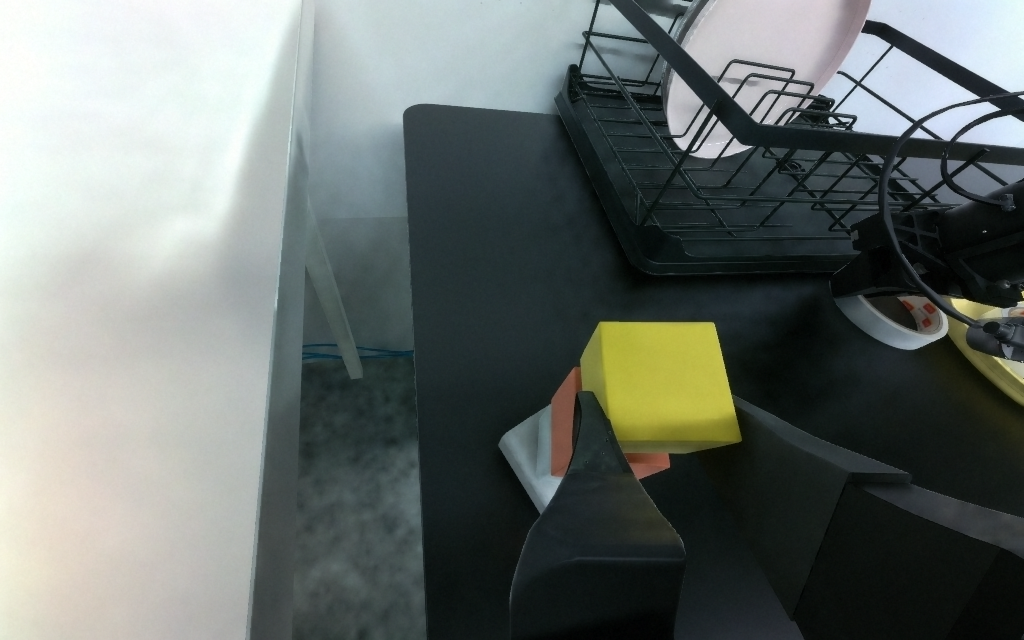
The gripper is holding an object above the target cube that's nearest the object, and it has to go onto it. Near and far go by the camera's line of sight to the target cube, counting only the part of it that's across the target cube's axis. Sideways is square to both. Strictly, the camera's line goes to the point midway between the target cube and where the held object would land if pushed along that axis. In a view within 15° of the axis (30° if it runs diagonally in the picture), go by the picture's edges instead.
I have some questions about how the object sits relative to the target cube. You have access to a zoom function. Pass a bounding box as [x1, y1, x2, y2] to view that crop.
[560, 330, 750, 520]
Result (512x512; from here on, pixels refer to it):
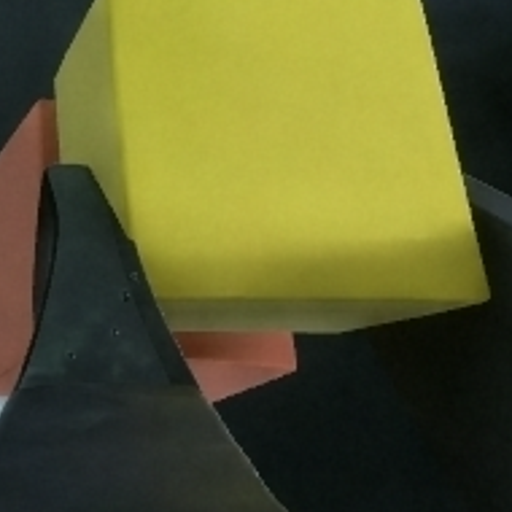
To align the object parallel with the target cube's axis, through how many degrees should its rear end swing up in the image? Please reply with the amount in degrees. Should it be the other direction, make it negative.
1
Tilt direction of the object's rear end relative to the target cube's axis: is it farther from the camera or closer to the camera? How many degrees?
14 deg closer
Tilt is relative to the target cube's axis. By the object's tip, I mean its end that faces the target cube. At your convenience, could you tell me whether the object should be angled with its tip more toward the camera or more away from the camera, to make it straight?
Toward
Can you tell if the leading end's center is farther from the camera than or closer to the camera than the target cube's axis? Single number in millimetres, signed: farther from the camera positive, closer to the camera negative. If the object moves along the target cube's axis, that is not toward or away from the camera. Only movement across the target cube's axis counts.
2
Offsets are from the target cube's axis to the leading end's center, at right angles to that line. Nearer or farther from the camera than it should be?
farther
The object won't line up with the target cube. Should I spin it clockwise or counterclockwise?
Spin it 4° clockwise.
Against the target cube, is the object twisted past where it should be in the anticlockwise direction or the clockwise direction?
anticlockwise
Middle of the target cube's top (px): [162, 225]
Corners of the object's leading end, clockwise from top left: [53, 76], [295, 77], [341, 333], [71, 330]
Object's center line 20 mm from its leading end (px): [237, 161]
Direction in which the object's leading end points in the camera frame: [0.02, 0.42, 0.91]
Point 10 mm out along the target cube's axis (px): [194, 199]
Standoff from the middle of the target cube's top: 6 mm
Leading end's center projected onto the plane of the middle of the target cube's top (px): [169, 213]
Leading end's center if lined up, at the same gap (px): [182, 209]
